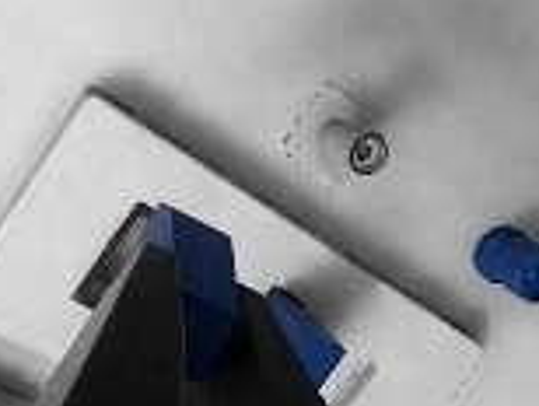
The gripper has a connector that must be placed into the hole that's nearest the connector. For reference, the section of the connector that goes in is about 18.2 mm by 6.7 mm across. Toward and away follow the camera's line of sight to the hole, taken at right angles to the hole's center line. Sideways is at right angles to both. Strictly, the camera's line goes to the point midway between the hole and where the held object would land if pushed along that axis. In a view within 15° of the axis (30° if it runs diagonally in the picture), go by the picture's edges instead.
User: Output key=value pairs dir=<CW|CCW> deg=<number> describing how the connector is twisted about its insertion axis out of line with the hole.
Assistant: dir=CCW deg=5
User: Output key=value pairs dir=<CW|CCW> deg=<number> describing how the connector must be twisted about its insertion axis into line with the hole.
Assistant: dir=CW deg=5
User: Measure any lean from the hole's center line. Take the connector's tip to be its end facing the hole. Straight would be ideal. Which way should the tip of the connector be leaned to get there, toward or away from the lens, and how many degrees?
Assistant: Toward the lens, 4°
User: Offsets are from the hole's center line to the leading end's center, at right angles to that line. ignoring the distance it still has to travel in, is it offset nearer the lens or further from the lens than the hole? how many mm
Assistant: nearer the lens, 13 mm
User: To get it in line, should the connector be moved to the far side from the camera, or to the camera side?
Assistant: To the far side from the camera, 13 mm.
